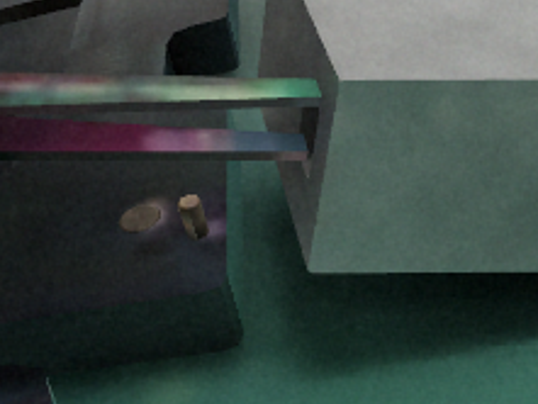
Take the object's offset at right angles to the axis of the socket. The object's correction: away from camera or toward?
Away from the camera.
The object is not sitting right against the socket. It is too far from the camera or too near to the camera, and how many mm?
Too near to the camera, by 7 mm.
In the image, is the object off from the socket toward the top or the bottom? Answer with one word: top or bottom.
top
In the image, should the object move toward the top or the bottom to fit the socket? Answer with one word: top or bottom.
bottom
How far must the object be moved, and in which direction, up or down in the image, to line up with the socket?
1 mm down
